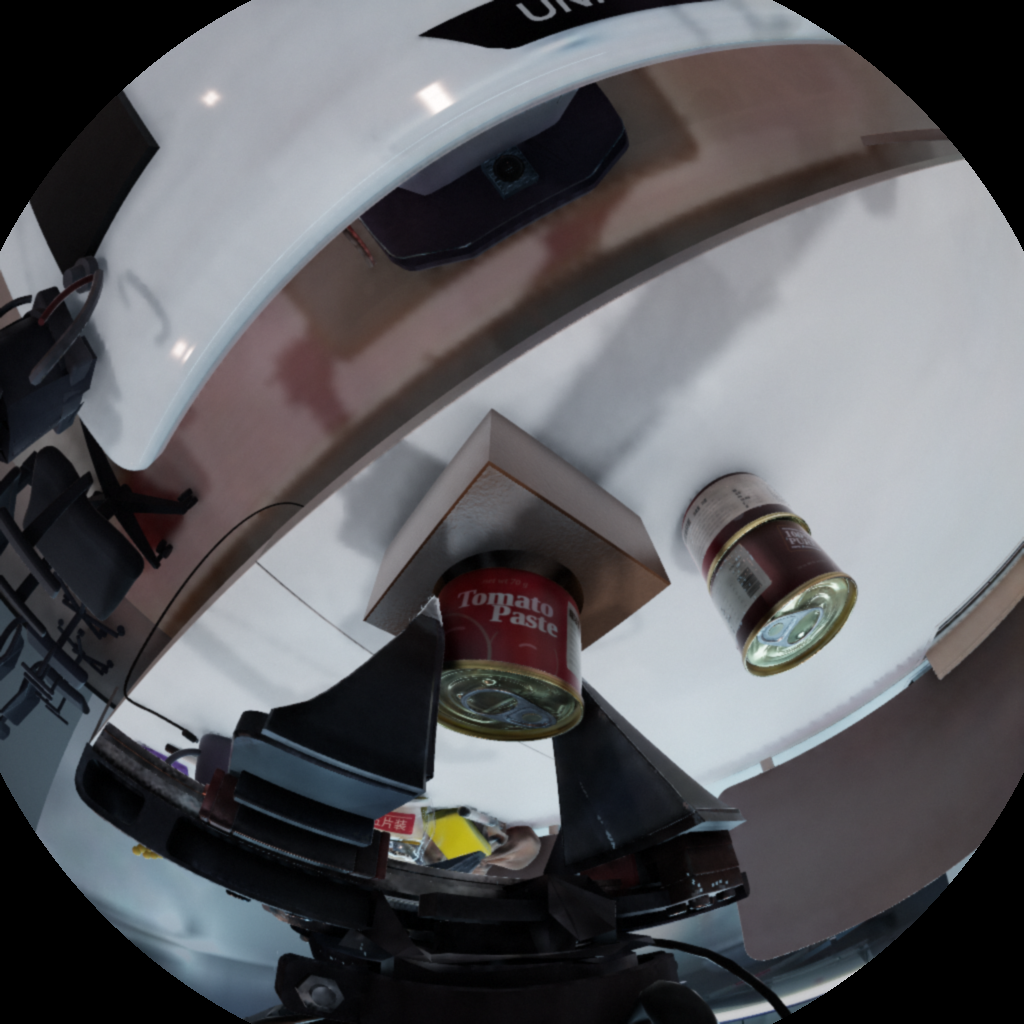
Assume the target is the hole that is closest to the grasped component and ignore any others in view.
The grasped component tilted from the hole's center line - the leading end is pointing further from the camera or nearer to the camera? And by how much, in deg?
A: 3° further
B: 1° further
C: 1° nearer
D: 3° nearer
D

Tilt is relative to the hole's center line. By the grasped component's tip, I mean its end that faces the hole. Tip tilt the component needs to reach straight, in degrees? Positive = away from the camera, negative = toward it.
+3°

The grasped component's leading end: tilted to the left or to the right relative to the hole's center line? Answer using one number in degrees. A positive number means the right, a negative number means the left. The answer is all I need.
7

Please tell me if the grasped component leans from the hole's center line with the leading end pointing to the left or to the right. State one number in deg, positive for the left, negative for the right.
-7
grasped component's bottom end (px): [507, 615]
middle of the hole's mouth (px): [507, 608]
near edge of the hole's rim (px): [506, 549]
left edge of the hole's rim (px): [431, 608]
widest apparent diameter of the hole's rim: 153 px
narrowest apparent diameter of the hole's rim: 102 px
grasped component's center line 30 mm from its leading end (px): [497, 688]
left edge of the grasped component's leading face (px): [437, 609]
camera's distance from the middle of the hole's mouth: 14.8 cm
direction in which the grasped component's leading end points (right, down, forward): [0.09, -0.60, 0.79]
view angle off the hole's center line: 48°
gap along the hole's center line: 4.0 mm
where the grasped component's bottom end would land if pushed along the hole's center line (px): [507, 607]
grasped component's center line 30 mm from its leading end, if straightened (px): [509, 686]
